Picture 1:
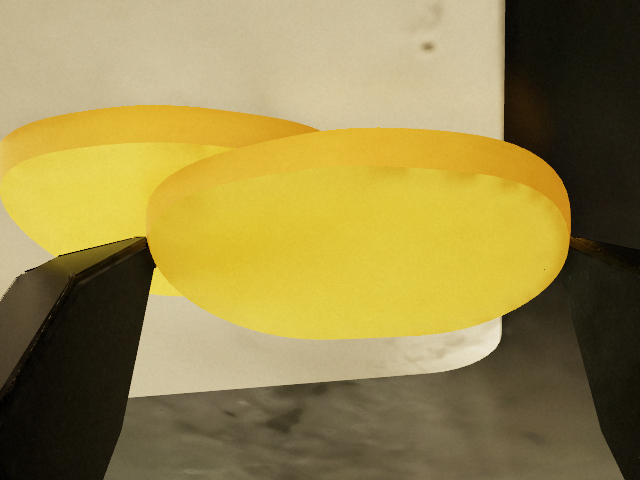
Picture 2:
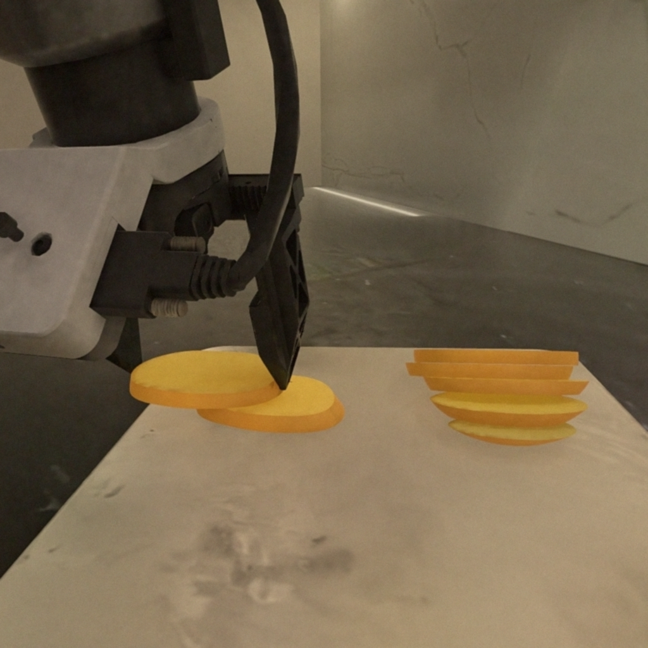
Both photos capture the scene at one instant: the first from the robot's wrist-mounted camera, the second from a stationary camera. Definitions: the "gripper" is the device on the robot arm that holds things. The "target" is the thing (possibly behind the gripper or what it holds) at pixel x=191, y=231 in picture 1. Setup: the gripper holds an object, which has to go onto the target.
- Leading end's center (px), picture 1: (356, 240)
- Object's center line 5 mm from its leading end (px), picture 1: (357, 263)
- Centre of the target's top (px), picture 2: (268, 392)
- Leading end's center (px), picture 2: (208, 383)
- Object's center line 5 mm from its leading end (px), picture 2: (207, 372)
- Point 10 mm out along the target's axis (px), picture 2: (267, 371)
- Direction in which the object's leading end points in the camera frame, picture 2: [0.03, 0.95, 0.31]
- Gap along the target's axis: 1.1 mm
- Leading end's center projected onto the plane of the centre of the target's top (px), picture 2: (209, 385)
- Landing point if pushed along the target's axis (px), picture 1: (356, 235)

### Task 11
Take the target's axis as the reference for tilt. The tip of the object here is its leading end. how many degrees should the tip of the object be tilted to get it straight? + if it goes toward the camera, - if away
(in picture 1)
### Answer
+2°

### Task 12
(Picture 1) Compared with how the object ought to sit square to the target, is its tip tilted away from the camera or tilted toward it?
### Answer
Away from the camera

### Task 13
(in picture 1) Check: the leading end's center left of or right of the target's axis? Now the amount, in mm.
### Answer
Right, 29.0 mm

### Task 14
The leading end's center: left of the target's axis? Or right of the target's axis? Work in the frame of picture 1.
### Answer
Right

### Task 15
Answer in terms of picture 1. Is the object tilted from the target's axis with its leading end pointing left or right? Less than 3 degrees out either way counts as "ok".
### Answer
ok

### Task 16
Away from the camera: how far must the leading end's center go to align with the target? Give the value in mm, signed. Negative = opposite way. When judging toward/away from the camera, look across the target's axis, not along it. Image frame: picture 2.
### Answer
-13.5

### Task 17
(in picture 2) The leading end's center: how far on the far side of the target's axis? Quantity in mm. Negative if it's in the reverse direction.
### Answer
+13.5

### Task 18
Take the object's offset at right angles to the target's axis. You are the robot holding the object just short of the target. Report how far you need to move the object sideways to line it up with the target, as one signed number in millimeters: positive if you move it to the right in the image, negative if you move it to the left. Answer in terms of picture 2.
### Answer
+25.8 mm

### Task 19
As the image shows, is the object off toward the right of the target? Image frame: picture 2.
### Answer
No
